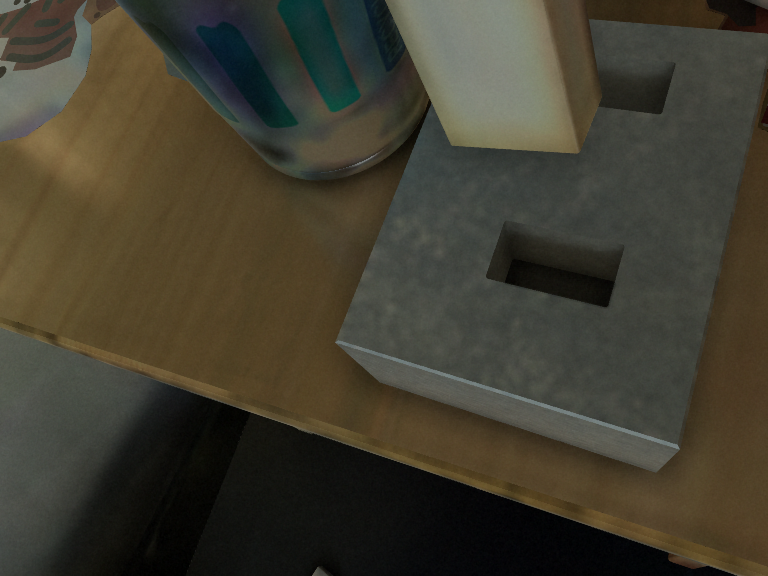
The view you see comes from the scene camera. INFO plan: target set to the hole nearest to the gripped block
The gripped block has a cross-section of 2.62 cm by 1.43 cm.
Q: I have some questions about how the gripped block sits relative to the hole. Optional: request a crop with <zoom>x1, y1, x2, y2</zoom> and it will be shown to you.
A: <zoom>200, 0, 670, 470</zoom>
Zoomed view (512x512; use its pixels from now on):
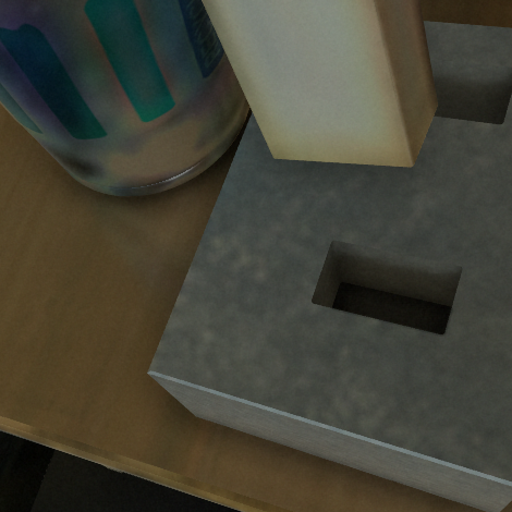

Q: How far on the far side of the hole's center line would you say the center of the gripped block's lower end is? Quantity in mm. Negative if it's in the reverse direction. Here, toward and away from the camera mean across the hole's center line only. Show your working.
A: Bottom at (352, 133), hole at (385, 285)
Gap along the axis ≈ 29.8 mm
Pushed straight in, it lands at (362, 217)
Its miss has a component of 69.7 px farther from the camera
Scale that way ≈ 4.25 px/mm
Offset = 69.7 / 4.25 = 16.4 mm
Final answer: 16.4

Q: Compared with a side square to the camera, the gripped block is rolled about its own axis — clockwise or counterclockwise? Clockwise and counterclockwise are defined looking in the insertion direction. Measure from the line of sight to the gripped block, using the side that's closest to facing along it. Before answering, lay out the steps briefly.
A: Across its bottom, its midline runs from (287, 131) to (427, 136)
Square to the camera, that would run from (282, 159) to (427, 106)
So it's rolled about 32° clockwise
Final answer: clockwise

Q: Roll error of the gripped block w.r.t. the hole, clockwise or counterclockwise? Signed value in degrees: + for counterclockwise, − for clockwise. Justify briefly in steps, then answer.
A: Across its bottom, its midline runs from (287, 131) to (427, 136)
Matched to the hole, that would run from (286, 132) to (427, 134)
So it's rolled about 2° clockwise
Final answer: -2

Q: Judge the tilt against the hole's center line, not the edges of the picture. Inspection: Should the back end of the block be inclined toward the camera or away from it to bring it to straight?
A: The back end should be inclined 10° toward the camera.

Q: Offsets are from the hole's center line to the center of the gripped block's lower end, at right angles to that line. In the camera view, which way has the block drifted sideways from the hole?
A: To the left

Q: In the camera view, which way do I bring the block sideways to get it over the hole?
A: To the right

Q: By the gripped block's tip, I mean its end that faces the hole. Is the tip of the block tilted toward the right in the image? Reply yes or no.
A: yes

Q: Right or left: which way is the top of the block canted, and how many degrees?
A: Left, 8 degrees
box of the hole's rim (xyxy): [310, 239, 463, 335]
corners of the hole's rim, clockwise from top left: (332, 239), (463, 266), (443, 335), (310, 302)
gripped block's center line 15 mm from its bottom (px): (331, 66)
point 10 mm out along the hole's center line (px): (383, 263)
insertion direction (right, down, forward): [0.26, 0.37, 0.89]
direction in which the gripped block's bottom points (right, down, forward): [0.39, 0.51, 0.76]
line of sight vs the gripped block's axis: 47 deg
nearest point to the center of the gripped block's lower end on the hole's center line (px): (380, 211)
